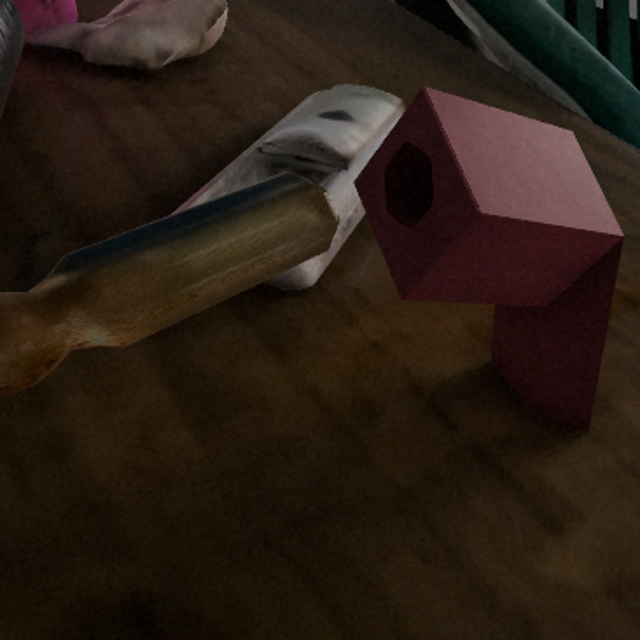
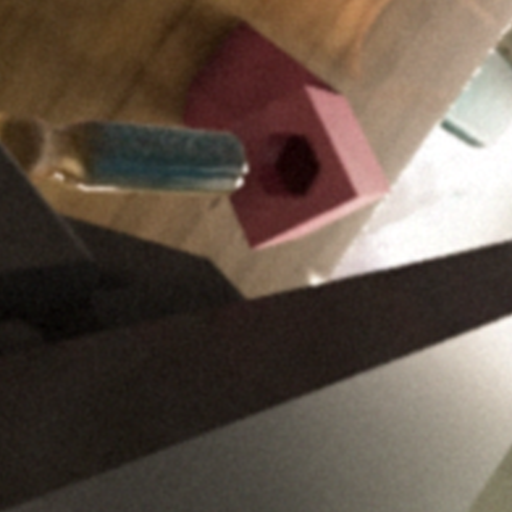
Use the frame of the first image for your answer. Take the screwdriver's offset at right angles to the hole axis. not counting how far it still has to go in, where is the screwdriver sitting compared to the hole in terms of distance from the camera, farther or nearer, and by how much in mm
nearer, 1.6 mm

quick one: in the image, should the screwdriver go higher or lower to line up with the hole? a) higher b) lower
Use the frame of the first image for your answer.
a

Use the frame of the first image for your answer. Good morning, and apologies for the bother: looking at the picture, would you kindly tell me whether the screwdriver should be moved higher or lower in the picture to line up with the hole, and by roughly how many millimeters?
Higher, by 5.9 mm

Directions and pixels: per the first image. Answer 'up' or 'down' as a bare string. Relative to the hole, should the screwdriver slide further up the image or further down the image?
up

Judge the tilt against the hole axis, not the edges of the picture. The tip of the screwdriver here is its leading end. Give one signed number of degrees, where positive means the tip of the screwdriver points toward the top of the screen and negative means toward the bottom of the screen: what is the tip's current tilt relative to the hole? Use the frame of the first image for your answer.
27

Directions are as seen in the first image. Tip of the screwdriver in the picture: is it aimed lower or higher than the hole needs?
higher
